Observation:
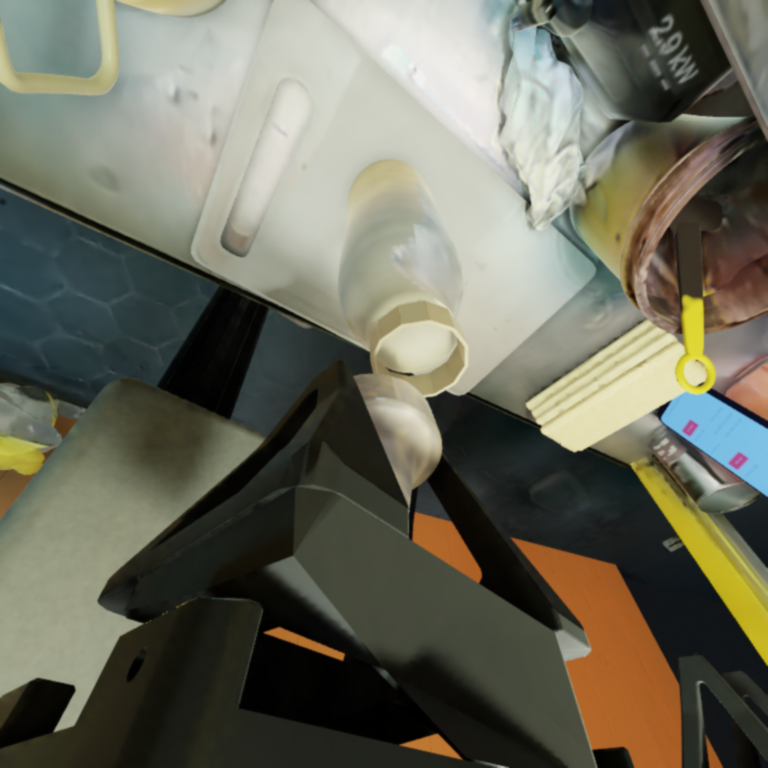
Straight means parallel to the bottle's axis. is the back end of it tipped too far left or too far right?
right
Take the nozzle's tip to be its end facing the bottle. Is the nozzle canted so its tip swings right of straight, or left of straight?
Left
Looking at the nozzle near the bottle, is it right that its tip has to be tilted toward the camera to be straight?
Yes
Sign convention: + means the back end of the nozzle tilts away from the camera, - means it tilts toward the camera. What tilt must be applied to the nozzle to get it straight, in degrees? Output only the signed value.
+9
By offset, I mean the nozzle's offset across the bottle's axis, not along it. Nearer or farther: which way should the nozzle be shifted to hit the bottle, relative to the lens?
Nearer
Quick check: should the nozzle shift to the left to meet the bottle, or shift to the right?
It should shift to the right.
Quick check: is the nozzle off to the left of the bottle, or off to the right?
It's off to the left.
